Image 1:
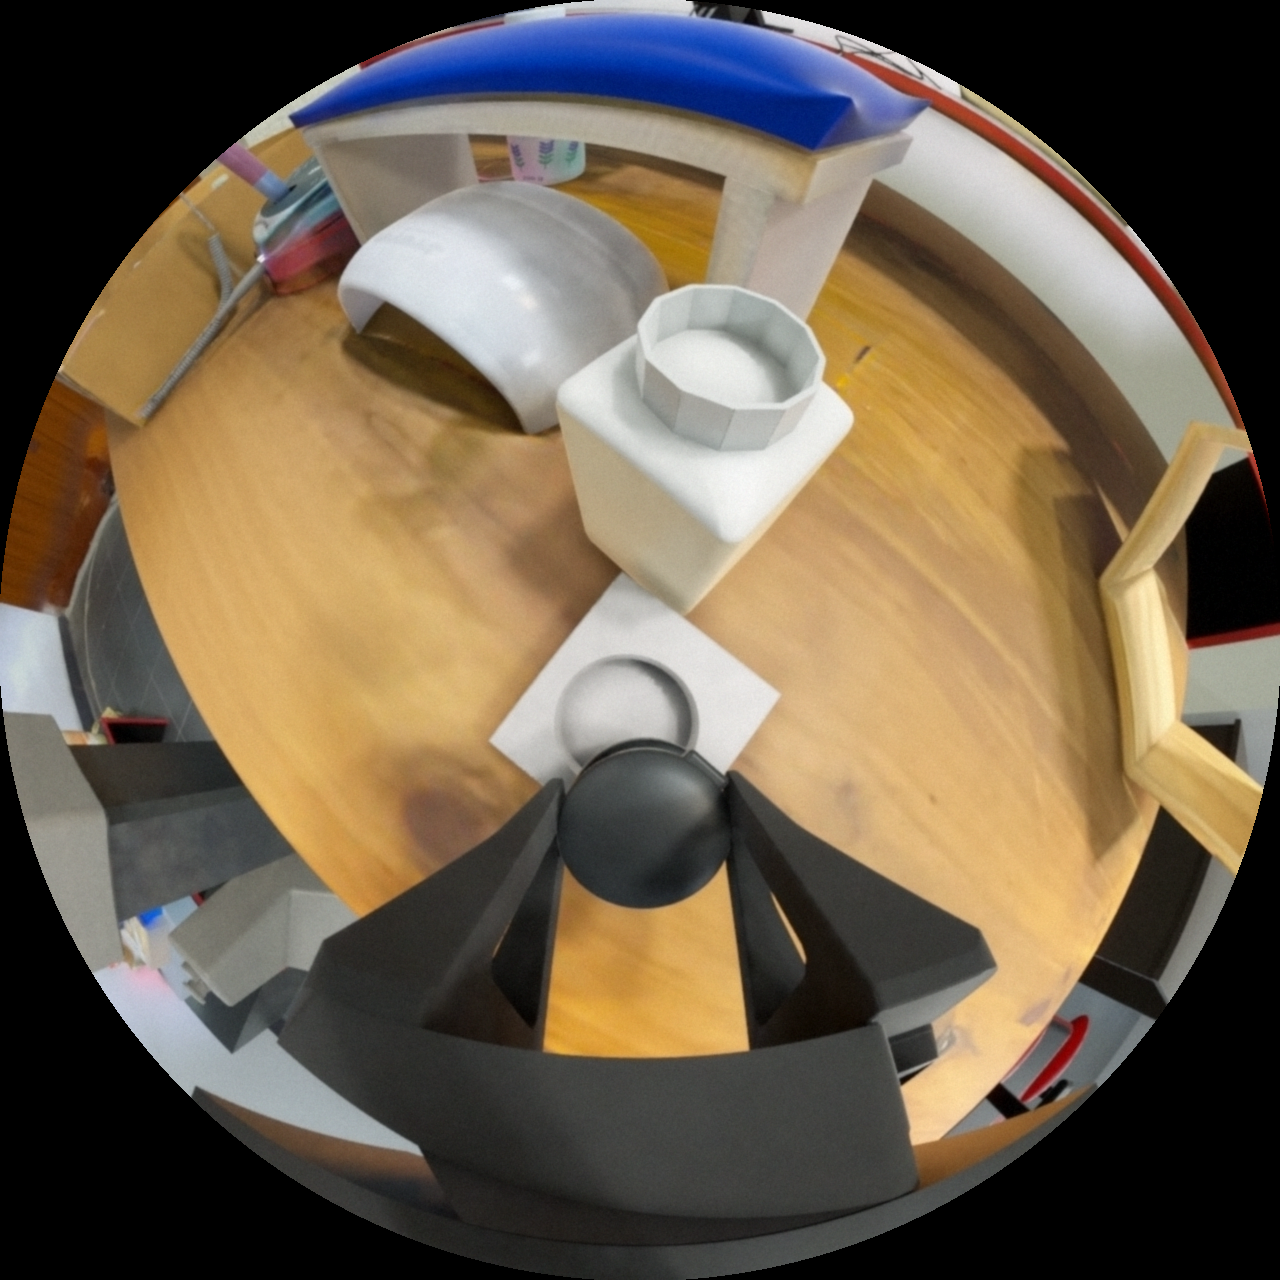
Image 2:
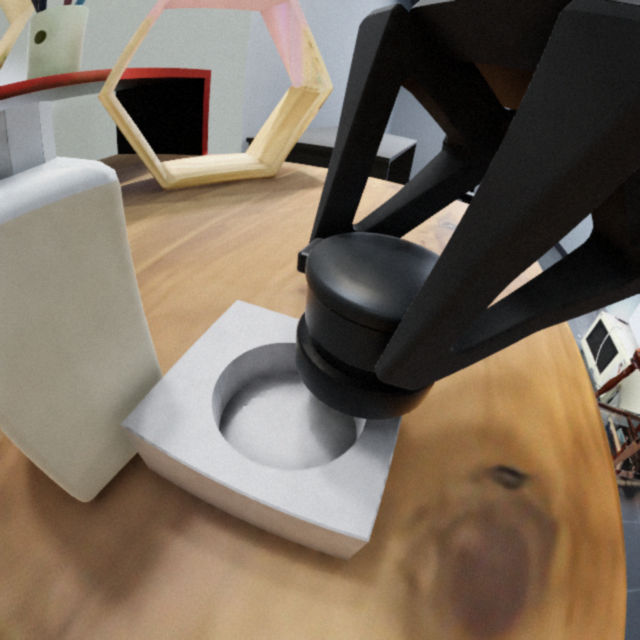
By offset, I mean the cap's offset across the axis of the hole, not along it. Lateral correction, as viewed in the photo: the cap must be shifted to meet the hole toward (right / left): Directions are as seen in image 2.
Left

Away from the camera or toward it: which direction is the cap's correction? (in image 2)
Toward the camera.

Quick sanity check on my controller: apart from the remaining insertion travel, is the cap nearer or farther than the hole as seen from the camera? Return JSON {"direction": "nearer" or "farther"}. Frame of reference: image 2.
{"direction": "farther"}
